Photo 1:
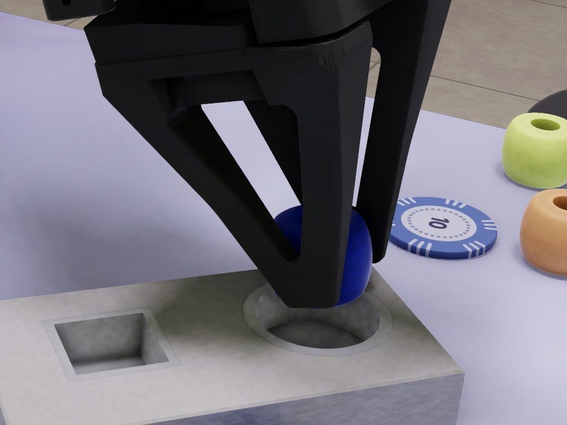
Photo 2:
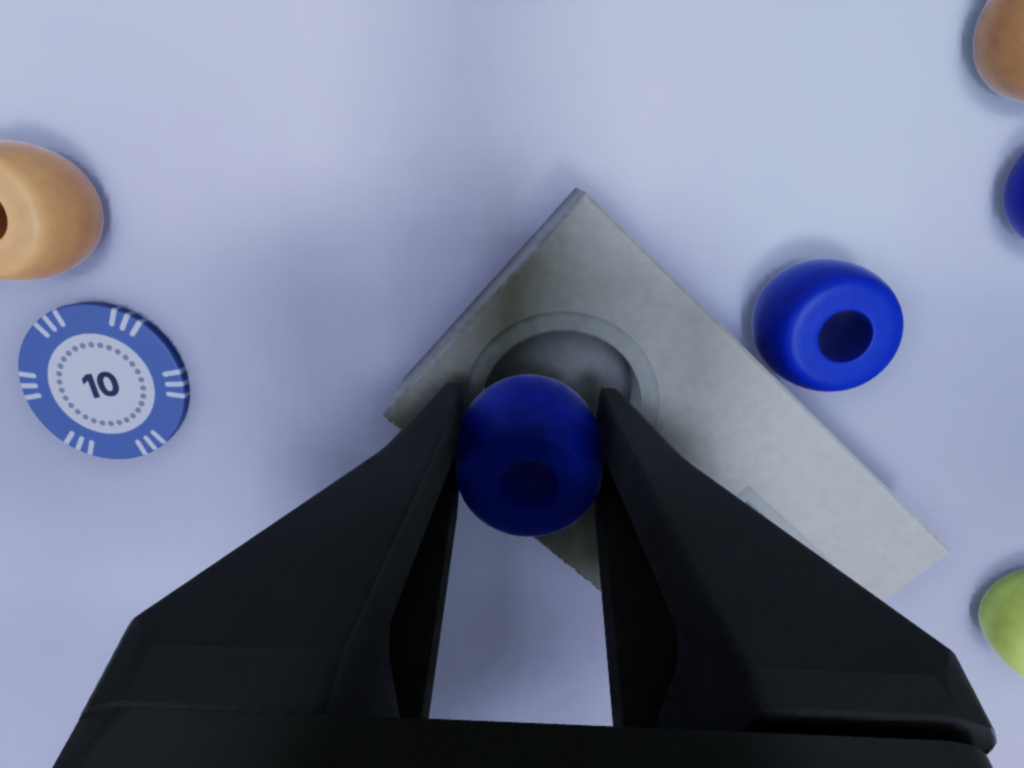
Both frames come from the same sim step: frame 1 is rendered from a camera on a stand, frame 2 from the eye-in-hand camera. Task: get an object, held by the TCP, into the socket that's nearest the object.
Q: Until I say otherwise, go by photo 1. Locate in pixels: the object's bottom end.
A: (319, 290)

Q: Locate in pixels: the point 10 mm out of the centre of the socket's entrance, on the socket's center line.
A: (321, 281)

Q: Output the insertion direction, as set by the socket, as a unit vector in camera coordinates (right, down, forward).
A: [-0.09, 0.89, 0.46]

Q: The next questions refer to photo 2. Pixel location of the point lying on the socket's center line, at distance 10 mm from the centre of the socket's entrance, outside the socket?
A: (564, 426)

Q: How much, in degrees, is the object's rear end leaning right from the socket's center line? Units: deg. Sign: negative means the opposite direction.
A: -1

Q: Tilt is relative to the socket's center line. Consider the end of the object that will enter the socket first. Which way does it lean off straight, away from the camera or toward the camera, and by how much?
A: Toward the camera, 8°

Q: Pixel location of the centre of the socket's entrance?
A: (561, 407)

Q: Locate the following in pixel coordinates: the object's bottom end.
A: (528, 425)

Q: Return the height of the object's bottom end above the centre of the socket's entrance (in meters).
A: 0.0030 m

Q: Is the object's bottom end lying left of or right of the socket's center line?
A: Left

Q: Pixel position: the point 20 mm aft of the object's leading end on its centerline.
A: (528, 482)

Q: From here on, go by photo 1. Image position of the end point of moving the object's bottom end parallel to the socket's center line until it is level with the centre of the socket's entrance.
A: (318, 300)

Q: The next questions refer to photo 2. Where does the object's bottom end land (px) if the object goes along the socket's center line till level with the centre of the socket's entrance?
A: (528, 419)

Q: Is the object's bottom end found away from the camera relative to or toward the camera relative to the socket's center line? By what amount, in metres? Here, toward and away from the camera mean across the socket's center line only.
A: Away, 0.0020 m

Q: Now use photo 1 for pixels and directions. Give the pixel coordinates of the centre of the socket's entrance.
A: (317, 314)
